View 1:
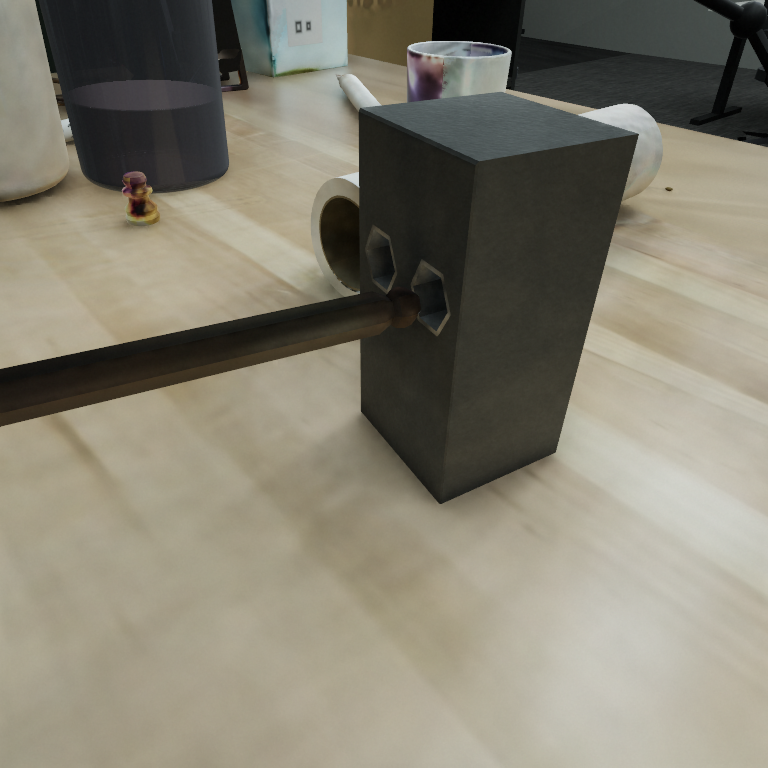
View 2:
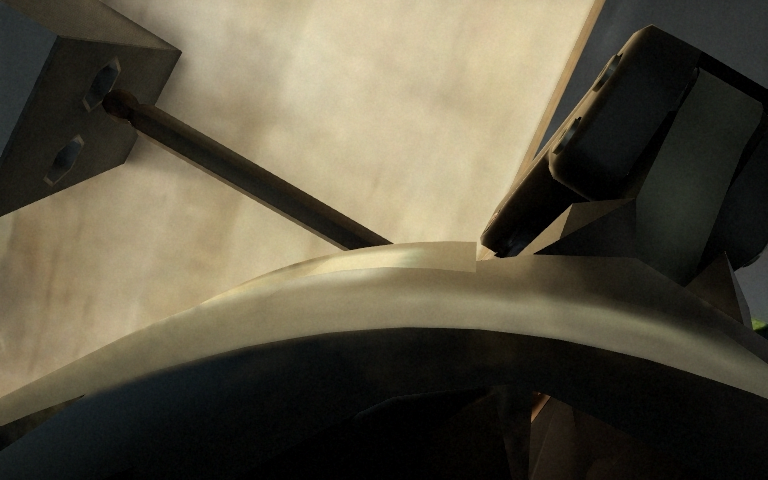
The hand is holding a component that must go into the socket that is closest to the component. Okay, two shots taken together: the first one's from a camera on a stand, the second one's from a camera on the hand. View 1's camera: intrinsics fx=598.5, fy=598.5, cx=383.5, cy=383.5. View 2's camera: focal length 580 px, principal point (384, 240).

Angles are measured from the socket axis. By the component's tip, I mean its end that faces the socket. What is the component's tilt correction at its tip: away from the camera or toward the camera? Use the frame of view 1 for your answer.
The tip needs 3° toward the camera.
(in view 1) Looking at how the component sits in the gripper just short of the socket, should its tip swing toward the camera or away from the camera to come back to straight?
Its tip should swing 3° toward the camera.
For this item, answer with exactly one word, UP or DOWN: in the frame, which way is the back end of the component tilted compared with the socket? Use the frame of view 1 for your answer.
UP
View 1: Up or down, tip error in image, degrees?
Down 3°
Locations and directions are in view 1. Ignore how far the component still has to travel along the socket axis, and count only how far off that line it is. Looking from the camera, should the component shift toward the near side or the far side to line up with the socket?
Near side
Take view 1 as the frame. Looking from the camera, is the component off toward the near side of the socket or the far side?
Far side
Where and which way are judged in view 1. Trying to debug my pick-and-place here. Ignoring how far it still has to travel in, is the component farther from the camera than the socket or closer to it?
Farther
